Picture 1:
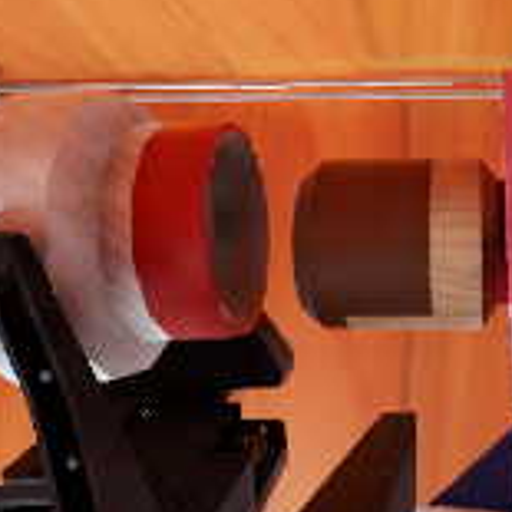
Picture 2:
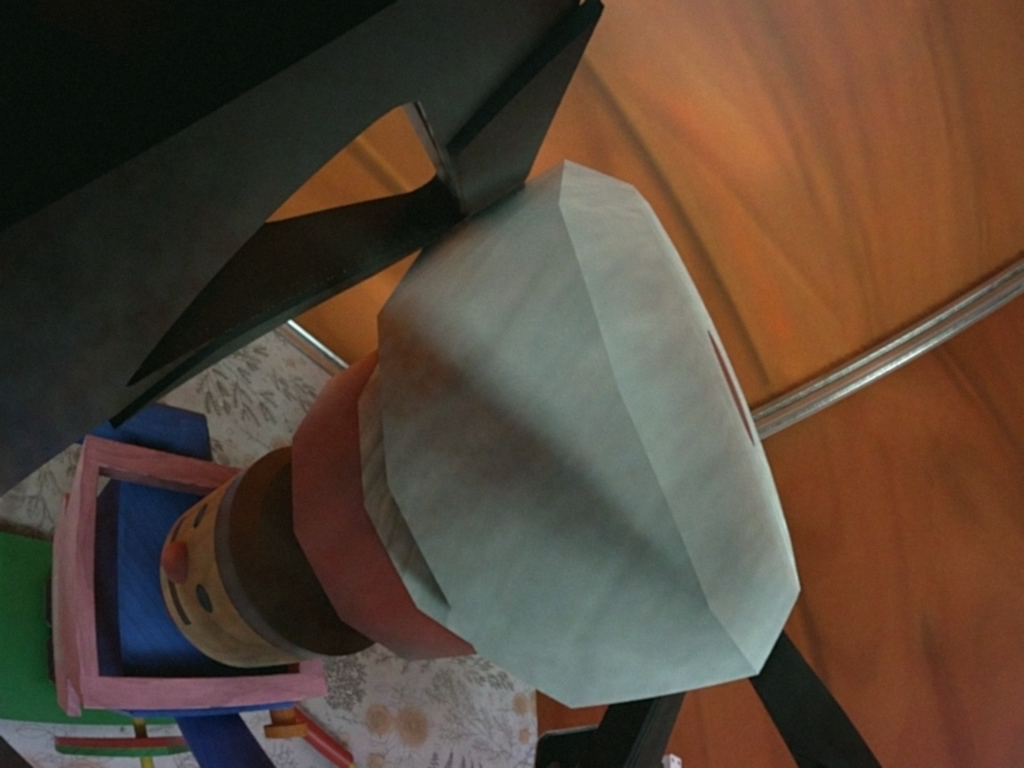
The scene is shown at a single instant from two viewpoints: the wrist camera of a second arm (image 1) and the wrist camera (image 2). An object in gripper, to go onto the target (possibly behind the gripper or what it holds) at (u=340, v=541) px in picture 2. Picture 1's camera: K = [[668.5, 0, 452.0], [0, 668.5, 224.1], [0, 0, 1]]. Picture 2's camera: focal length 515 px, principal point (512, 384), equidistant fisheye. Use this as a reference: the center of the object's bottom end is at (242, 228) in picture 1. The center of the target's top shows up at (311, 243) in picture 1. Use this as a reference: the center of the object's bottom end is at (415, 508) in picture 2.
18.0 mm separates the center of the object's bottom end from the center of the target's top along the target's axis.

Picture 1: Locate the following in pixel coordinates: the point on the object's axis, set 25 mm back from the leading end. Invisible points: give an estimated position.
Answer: (148, 233)

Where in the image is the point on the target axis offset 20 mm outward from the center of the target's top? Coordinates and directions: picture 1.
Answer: (238, 244)

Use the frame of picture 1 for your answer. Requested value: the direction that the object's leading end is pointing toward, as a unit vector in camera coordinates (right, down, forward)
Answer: [1.00, -0.05, 0.01]

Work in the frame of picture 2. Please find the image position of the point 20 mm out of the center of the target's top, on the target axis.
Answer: (408, 512)

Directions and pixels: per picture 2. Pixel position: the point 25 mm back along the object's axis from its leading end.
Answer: (527, 469)

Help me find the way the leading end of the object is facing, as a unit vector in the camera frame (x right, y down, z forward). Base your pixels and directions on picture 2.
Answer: [-0.82, 0.38, 0.42]

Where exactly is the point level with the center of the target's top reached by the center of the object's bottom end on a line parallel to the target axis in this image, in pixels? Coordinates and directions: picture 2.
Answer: (356, 534)

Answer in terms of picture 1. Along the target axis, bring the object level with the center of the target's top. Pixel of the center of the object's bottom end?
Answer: (308, 228)

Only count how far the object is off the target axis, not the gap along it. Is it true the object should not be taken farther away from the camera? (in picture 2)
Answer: Yes

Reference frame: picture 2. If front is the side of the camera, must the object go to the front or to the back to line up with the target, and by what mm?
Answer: To the front, 4.9 mm.

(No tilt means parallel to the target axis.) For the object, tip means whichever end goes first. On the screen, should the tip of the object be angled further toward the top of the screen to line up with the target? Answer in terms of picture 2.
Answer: No

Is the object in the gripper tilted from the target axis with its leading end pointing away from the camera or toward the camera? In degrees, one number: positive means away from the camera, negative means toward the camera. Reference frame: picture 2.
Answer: 1

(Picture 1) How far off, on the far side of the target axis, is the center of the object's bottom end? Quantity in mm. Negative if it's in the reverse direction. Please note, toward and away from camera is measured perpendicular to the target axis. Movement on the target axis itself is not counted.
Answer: -2.7

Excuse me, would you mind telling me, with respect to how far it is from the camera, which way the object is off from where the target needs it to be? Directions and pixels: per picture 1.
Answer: Too near the camera

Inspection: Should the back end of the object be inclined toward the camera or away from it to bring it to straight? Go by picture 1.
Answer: The back end should be inclined 2° away from the camera.
